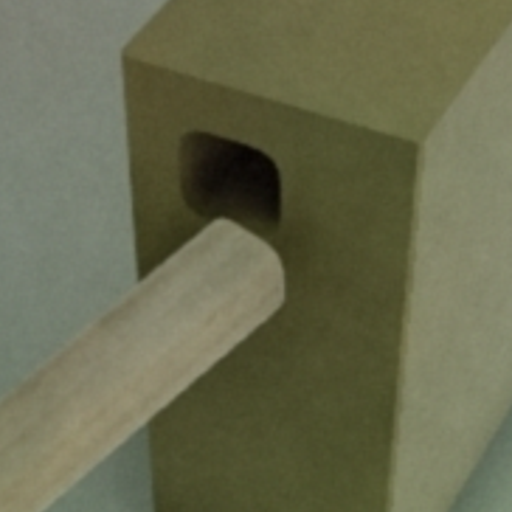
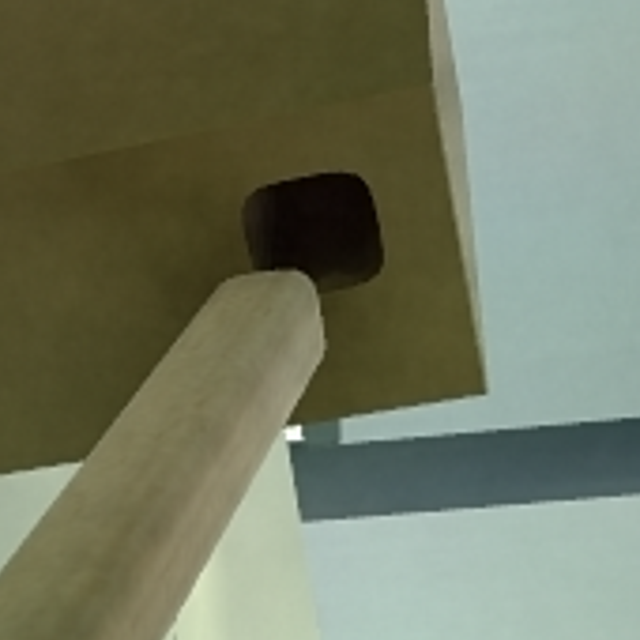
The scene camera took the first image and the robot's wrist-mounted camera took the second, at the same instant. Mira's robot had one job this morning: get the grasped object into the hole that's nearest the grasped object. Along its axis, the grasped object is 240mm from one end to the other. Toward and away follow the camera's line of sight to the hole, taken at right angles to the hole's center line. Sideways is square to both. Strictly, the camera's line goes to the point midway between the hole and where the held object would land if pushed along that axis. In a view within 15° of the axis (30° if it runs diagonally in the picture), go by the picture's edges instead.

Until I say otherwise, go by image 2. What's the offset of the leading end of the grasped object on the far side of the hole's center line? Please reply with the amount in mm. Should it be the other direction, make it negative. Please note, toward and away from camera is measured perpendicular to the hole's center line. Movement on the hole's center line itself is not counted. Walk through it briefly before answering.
Image 2: leading end at (271, 319), hole at (312, 236)
Image 1: leading end at (252, 259), hole at (229, 184)
Let g be the gap along the axis, d the offset away from image 2's camera, and s the offset to the right in image 2
s ≈ -2.7 mm
In image 2 it looks 6.0 mm out along the axis: 0.49 g + 0.87 d + 0.02 s = 6.0
In image 1 it looks 3.5 mm out along the axis: 0.75 g - 0.18 d - 0.64 s = 3.5
Solving: g = 3.6 mm, d = 5.0 mm
=> 5.0
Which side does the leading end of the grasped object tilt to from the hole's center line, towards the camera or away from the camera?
Away
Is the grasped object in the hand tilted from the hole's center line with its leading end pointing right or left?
Right
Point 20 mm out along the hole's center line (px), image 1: (104, 335)
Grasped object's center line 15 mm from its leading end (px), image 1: (123, 368)
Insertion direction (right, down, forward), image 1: [0.55, -0.66, 0.51]
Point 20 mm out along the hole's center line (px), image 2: (307, 391)
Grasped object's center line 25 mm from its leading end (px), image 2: (190, 443)
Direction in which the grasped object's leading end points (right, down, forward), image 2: [0.29, -0.43, 0.86]
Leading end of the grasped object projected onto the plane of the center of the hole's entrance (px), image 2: (273, 294)
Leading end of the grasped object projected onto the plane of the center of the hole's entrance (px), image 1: (273, 233)
